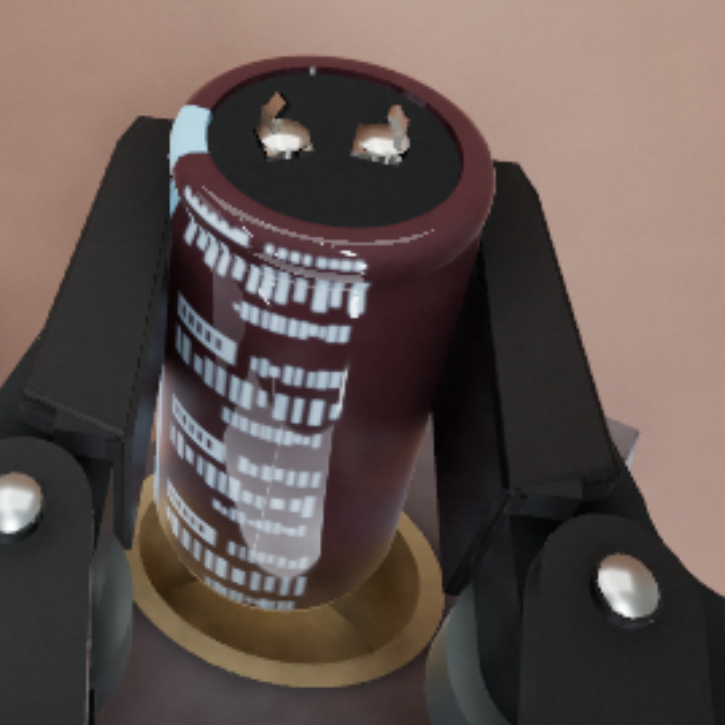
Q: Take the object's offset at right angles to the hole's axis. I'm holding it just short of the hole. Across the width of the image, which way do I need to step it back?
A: To the right.

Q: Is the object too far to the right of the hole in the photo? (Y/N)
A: N

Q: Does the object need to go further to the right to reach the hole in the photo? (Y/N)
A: Y

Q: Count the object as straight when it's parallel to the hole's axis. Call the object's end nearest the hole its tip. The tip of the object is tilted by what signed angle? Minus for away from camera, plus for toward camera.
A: -22.1°

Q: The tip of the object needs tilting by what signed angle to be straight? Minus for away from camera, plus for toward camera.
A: +22.1°

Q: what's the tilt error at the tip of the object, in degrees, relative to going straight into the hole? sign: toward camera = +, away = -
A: -22.1°
